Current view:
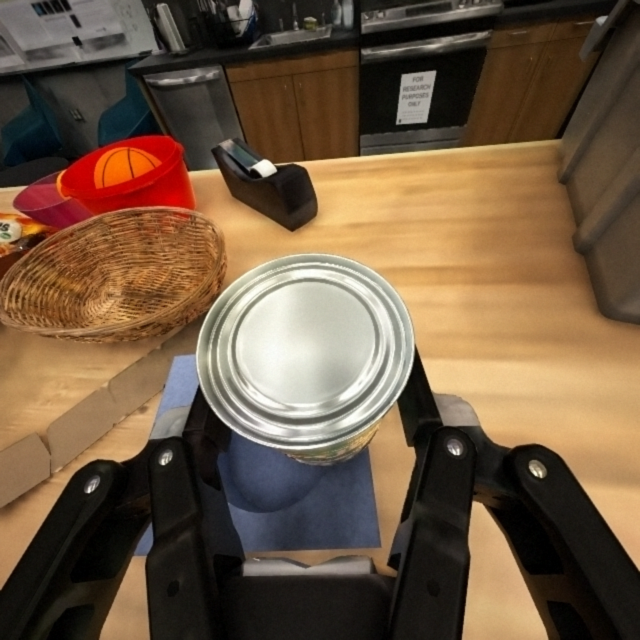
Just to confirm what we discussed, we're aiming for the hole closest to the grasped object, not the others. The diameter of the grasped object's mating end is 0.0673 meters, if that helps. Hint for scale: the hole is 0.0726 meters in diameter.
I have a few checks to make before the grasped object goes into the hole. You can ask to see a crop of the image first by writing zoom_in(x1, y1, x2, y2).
zoom_in(200, 220, 580, 600)
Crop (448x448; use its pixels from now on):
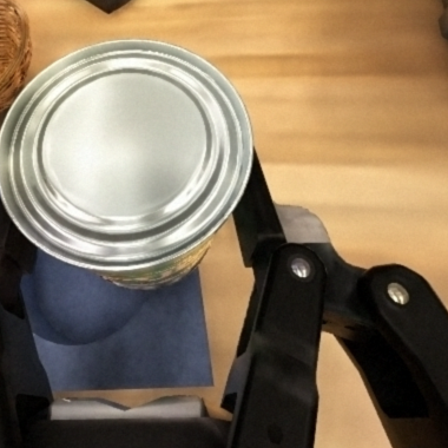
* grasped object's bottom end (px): (143, 208)
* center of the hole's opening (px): (82, 248)
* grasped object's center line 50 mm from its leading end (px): (132, 167)
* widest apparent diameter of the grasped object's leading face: 146 px
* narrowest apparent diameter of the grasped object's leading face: 142 px
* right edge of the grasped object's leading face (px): (215, 206)
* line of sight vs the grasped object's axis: 16°
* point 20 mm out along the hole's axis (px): (69, 237)
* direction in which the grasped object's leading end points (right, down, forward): [0.08, 0.52, 0.85]
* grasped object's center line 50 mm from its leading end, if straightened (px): (126, 159)
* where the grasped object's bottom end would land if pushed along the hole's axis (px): (144, 212)
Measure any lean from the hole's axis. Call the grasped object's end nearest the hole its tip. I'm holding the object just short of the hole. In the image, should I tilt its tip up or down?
Down
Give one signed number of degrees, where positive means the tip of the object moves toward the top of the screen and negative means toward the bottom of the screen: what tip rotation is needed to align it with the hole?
-3
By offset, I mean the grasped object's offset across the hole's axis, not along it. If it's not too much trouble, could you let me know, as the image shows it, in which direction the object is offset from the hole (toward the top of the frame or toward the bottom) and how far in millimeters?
Toward the top of the frame, 15.7 mm
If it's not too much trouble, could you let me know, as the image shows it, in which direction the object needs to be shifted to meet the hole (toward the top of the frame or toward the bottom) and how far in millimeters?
Toward the bottom of the frame, 15.7 mm
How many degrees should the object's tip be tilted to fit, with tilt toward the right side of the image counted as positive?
2°
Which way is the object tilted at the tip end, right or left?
Left
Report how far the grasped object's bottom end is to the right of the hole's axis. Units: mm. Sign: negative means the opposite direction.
29.3
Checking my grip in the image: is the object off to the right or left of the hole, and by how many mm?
Right, 29.3 mm
